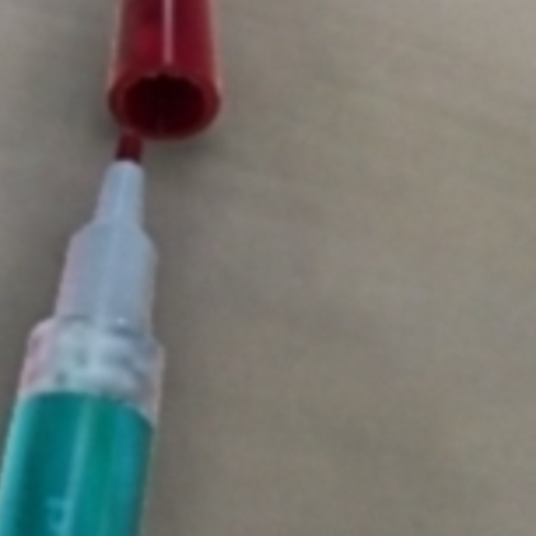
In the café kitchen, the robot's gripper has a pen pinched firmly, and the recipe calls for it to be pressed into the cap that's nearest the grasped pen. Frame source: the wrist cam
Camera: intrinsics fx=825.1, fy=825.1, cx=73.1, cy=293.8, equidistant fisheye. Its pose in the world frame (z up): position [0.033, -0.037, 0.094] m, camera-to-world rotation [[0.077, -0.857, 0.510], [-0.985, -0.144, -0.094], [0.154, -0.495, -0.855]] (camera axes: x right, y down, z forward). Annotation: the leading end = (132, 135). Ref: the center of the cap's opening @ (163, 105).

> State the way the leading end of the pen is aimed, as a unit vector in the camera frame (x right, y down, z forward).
[0.16, -0.84, 0.52]
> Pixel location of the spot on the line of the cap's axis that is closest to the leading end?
(163, 139)
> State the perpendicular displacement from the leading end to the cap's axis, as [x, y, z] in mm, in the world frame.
[0.0, -4.5, 0.2]
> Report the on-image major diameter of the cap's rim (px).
84
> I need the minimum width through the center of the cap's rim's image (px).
58
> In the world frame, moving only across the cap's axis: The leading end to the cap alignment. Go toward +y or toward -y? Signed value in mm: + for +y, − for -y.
-4.5
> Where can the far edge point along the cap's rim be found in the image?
(162, 133)
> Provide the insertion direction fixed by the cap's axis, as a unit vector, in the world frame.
[1.00, 0.00, 0.01]
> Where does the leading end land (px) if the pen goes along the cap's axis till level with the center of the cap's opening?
(133, 100)
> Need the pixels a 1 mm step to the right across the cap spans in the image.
6.8
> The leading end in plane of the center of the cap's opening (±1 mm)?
No
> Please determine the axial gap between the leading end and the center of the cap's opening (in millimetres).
6.8
